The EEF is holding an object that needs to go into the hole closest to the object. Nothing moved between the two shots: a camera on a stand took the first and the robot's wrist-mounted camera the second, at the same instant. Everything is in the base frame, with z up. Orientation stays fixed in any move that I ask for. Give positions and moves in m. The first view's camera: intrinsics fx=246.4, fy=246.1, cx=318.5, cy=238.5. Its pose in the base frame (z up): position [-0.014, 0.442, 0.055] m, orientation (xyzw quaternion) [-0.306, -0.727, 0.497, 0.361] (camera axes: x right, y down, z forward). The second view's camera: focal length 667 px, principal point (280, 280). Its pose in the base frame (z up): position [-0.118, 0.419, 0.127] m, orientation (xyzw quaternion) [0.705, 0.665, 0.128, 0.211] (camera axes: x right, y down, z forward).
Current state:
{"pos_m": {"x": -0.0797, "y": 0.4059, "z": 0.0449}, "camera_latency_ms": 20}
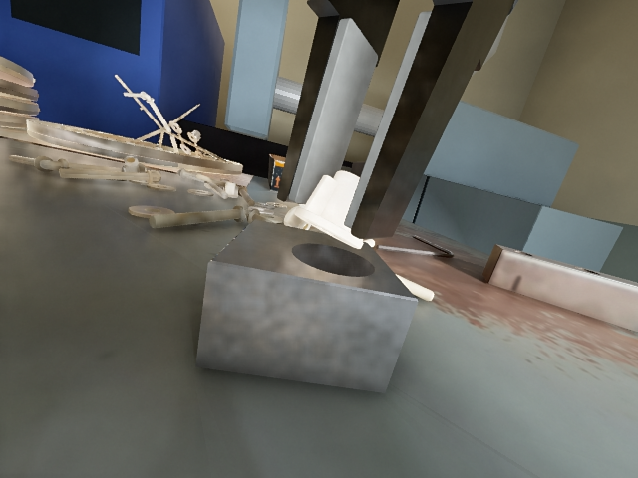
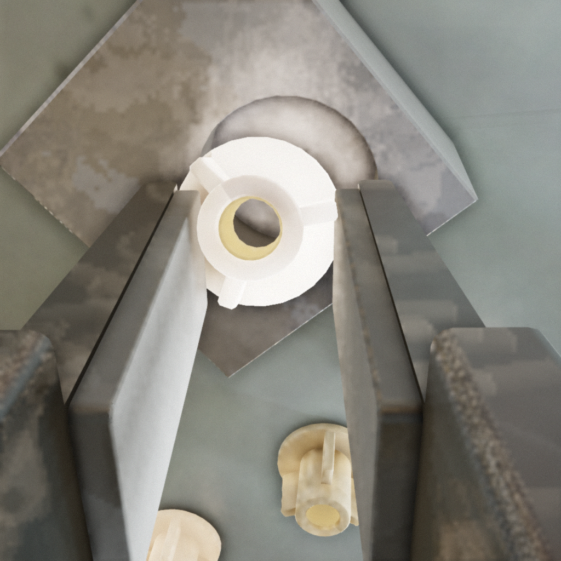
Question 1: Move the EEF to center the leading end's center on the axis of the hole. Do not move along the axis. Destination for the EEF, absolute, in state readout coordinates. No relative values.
{"x": -0.0820, "y": 0.4094, "z": 0.0449}
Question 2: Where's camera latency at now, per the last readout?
20 ms
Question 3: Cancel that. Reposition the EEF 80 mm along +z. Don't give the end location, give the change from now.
{"x": 0.0000, "y": 0.0000, "z": 0.0800}
